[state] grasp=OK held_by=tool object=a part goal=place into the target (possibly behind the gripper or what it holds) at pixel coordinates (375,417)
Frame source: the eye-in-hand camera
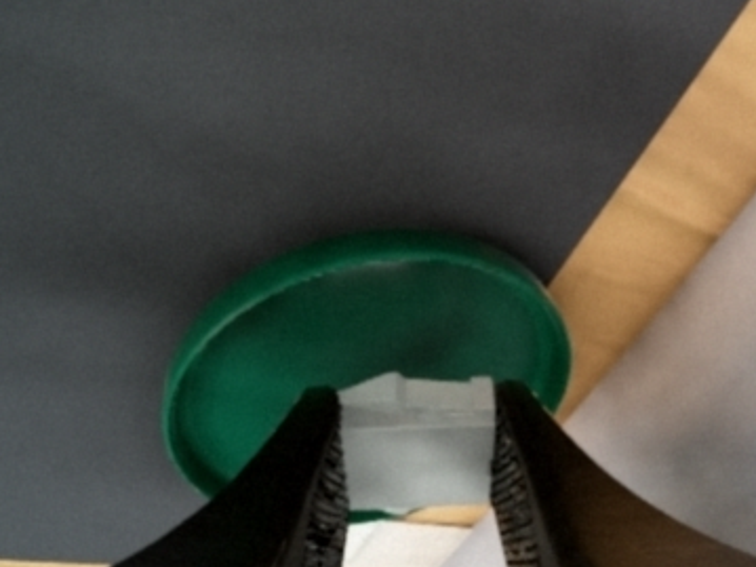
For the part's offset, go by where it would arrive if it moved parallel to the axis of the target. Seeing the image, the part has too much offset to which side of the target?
The right
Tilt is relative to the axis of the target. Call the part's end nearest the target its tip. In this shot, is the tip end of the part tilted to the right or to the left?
It's tilted to the right.
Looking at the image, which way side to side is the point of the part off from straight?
Right
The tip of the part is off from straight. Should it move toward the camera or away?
toward
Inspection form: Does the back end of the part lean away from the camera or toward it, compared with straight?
The back end leans 8° toward the camera.
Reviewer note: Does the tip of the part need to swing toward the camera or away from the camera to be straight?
The tip needs to swing 8° toward the camera.
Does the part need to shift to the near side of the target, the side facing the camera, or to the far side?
far
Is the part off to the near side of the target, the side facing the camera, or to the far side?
near
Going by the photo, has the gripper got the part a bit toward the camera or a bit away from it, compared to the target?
A bit toward the camera, 15.8 mm.
